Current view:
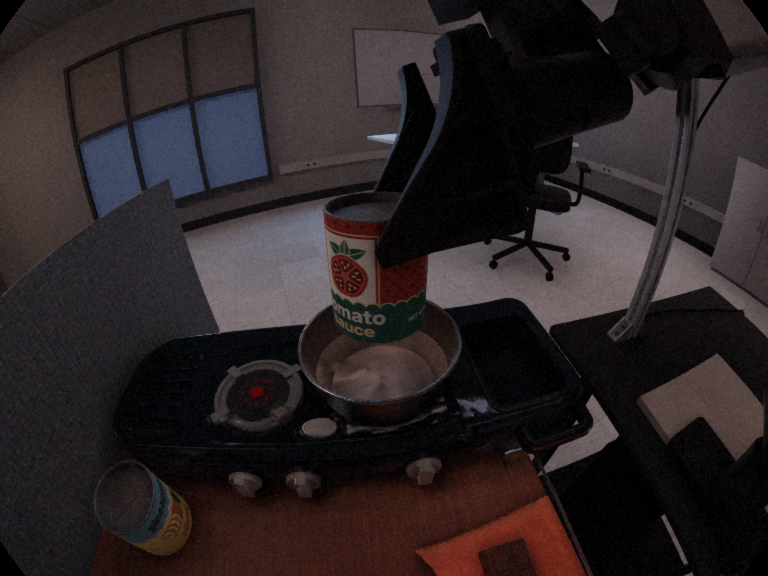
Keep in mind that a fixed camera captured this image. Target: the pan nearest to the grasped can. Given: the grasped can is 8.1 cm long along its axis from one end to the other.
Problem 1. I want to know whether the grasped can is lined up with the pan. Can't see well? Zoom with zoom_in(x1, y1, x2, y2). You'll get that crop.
zoom_in(200, 180, 550, 530)
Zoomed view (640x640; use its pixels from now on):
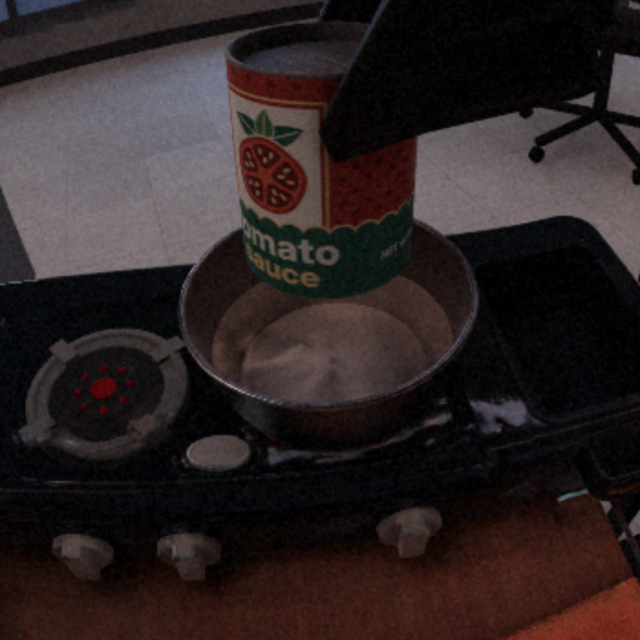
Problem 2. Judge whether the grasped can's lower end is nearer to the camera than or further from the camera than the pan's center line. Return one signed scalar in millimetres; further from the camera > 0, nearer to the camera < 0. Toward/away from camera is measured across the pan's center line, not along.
10.1
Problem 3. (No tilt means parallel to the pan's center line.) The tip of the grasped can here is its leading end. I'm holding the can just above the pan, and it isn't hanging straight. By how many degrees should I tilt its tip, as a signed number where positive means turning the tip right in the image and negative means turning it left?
3°
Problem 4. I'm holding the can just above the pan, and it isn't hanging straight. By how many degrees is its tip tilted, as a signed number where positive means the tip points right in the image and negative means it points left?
-3°
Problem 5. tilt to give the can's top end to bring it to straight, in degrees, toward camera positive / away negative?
+2°
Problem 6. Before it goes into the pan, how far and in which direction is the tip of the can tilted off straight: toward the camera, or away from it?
2° toward the camera
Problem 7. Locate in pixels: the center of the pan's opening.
x=326, y=287
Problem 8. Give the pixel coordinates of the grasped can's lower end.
x=327, y=246
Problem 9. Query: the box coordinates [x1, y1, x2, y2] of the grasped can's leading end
[245, 204, 410, 300]
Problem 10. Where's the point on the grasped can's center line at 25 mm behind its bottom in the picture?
x=326, y=191
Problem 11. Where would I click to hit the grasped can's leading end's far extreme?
x=324, y=204
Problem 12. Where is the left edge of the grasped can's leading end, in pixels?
x=245, y=250
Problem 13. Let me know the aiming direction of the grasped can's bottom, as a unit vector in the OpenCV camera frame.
[0.01, 0.86, 0.51]
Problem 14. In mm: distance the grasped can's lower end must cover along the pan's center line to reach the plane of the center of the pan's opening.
12.3 mm
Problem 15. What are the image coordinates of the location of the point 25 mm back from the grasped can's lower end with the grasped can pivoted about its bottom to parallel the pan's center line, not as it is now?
x=323, y=192
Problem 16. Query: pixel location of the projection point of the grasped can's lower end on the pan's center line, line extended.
x=324, y=263
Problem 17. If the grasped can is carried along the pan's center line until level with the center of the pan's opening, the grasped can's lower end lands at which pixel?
x=329, y=270
